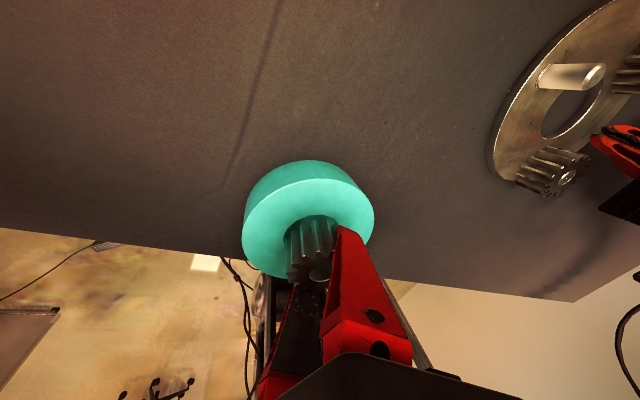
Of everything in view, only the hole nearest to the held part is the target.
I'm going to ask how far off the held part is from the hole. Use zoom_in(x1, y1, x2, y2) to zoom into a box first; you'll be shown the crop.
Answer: zoom_in(230, 170, 350, 290)
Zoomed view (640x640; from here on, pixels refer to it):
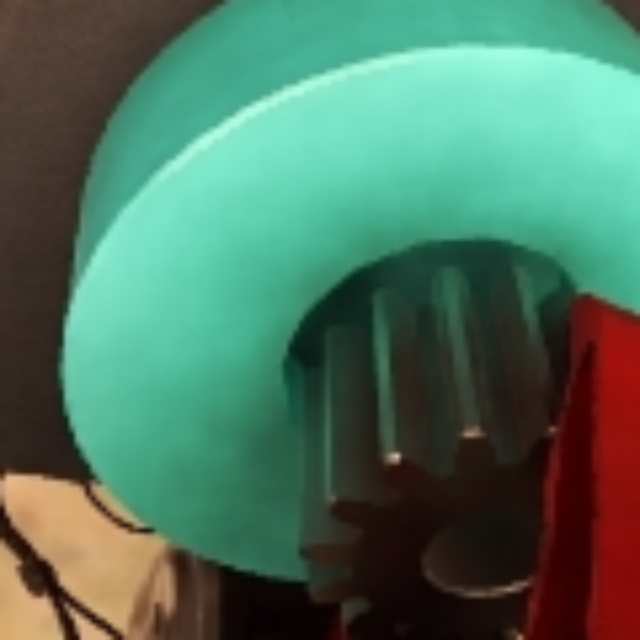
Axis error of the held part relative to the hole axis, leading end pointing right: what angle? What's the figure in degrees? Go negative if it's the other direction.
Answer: 7
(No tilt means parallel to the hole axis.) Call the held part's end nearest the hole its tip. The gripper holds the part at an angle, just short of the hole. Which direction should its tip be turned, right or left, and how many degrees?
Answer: Left, 7 degrees
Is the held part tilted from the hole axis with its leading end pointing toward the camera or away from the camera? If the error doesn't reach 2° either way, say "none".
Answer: none
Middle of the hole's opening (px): (442, 364)
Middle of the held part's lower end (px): (466, 383)
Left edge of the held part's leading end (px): (309, 419)
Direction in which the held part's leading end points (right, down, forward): [-0.13, -0.58, 0.81]
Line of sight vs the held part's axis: 49°
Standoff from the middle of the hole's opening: 6.4 mm
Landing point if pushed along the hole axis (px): (455, 349)
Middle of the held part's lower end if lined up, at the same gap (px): (452, 398)
